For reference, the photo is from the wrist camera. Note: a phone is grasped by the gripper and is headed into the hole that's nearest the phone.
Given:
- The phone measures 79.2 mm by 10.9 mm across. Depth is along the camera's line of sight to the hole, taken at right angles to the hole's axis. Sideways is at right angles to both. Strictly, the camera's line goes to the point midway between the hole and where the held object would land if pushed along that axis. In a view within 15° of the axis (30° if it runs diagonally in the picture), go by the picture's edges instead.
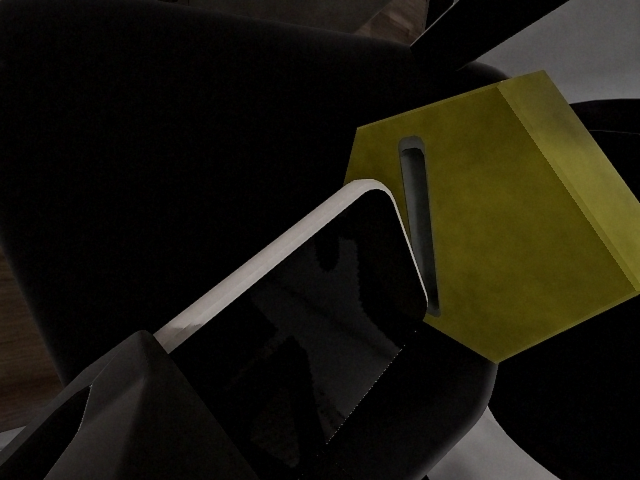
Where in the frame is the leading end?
(405, 248)
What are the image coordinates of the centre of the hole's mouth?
(421, 239)
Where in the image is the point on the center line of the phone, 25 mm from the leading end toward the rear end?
(367, 286)
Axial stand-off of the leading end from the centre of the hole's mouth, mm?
10.7 mm
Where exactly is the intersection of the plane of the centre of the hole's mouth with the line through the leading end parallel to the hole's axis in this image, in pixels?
(421, 238)
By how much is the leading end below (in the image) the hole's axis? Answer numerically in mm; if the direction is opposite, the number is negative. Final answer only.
-0.1
